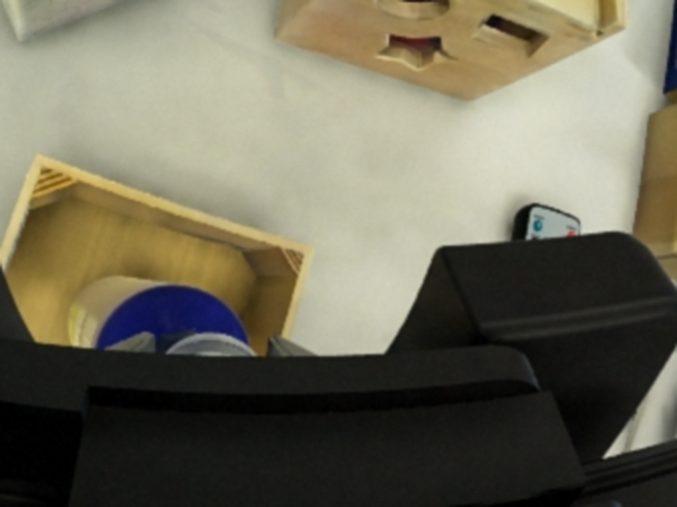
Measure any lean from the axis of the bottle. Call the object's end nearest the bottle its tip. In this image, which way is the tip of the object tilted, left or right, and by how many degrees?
Right, 15 degrees
